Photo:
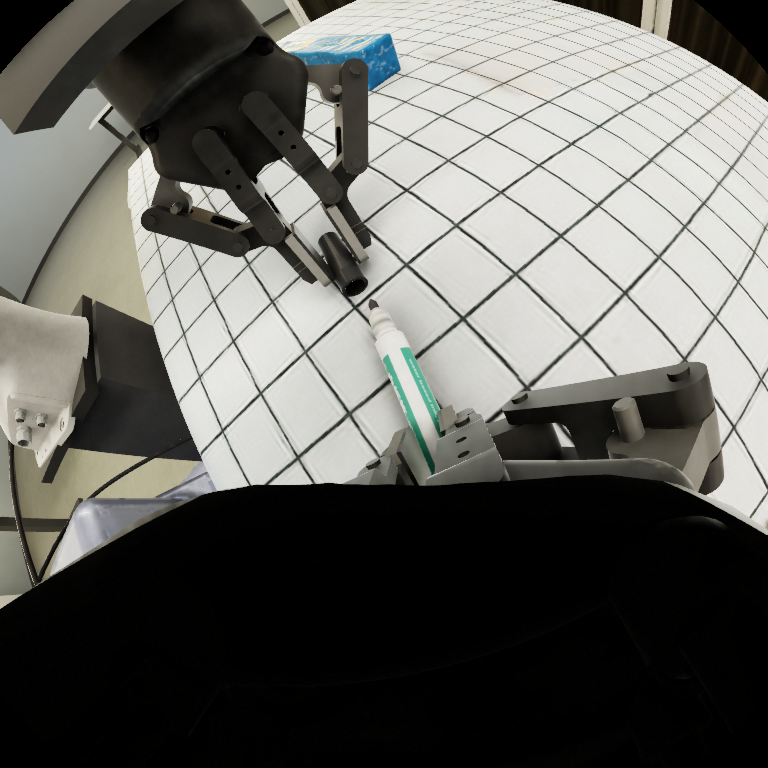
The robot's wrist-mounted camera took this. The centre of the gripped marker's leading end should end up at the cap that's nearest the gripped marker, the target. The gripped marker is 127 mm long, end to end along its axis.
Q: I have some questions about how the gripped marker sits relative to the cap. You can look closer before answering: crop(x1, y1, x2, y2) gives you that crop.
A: crop(310, 260, 410, 360)
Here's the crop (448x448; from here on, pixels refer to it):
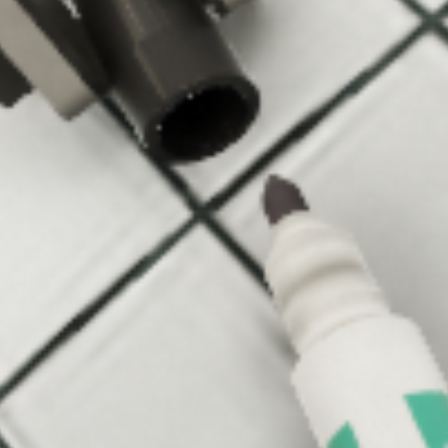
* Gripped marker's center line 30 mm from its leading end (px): (368, 384)

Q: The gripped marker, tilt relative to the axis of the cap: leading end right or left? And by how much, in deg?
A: Right, 4.1 degrees
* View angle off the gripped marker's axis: 55.8 degrees
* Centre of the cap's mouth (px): (203, 122)
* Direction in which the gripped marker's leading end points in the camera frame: [-0.37, -0.86, 0.35]
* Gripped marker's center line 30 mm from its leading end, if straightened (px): (387, 376)

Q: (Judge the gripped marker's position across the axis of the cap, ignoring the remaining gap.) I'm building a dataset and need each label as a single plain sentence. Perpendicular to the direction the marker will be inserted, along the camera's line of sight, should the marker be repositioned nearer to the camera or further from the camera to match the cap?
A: It should be repositioned further from the camera.

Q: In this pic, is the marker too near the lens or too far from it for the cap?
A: Too near
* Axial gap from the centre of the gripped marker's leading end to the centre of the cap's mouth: 13.5 mm
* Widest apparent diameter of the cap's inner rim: 99 px
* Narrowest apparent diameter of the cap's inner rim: 58 px
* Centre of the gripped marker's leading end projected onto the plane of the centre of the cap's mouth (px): (224, 97)
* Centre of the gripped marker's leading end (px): (270, 176)
